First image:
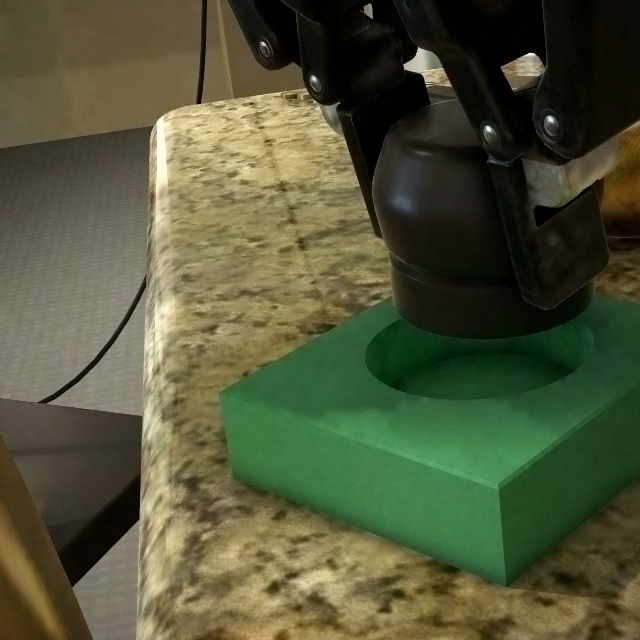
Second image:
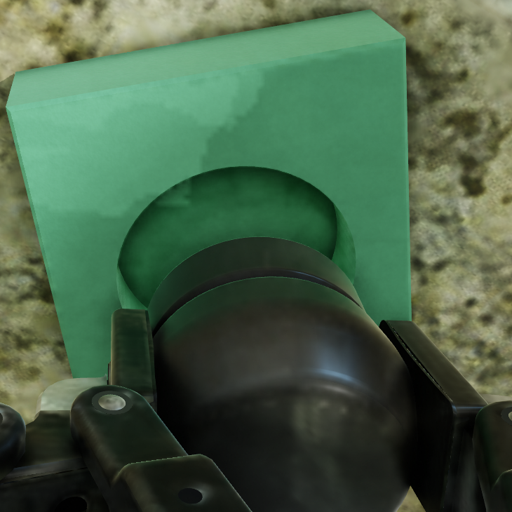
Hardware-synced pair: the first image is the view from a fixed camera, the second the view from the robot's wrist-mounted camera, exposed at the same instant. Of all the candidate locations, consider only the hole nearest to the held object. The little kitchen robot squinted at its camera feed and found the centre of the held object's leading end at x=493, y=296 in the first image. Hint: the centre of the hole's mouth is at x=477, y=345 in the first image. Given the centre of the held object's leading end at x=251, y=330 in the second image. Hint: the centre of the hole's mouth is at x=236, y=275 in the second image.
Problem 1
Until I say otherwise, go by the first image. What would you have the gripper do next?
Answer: Move the held object 4.5 mm left and 7.2 mm closer to the camera. Then guide it straight in.
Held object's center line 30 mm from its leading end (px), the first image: x=487, y=176
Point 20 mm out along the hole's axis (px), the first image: x=471, y=266
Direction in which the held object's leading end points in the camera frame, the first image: [0.10, 0.90, 0.42]
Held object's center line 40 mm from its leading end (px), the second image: x=285, y=470
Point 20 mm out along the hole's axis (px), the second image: x=251, y=329
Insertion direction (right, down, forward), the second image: [-0.02, -0.43, 0.90]
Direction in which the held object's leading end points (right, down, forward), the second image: [0.01, -0.43, 0.90]
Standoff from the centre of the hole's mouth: 9.1 mm
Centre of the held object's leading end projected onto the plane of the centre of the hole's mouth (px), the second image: x=244, y=306
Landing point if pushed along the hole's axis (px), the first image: x=495, y=331
